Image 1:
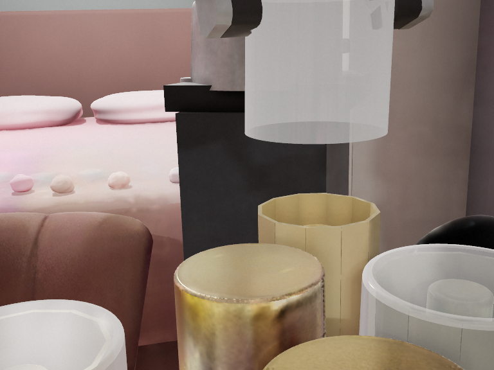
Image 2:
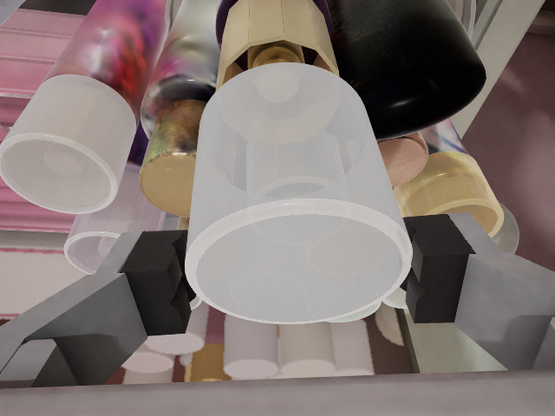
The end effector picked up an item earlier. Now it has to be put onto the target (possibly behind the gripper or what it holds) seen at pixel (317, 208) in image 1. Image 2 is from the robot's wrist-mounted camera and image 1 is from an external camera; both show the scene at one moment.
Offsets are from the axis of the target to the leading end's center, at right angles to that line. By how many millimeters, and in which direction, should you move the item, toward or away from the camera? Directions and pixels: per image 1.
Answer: 3.0 mm toward the camera
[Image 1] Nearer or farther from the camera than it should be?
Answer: farther
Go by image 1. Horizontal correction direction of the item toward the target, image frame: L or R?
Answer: R
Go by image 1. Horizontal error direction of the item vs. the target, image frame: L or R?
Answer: L
